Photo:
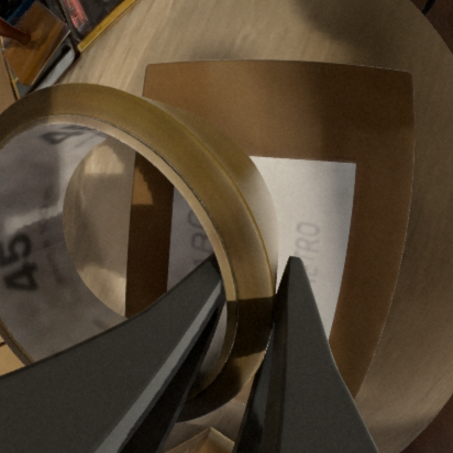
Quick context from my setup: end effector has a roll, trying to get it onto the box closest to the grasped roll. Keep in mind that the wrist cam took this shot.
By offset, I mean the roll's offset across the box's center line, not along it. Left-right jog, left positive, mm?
-36.3 mm

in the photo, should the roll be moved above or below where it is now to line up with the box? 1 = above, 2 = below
2

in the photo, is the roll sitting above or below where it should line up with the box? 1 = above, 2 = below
1

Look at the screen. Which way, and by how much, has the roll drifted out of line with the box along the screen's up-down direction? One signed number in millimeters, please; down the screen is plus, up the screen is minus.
-8.5 mm

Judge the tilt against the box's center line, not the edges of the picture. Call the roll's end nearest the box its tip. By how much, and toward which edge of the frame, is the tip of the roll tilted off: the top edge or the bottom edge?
5.8° toward the top edge

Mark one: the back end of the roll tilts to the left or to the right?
right
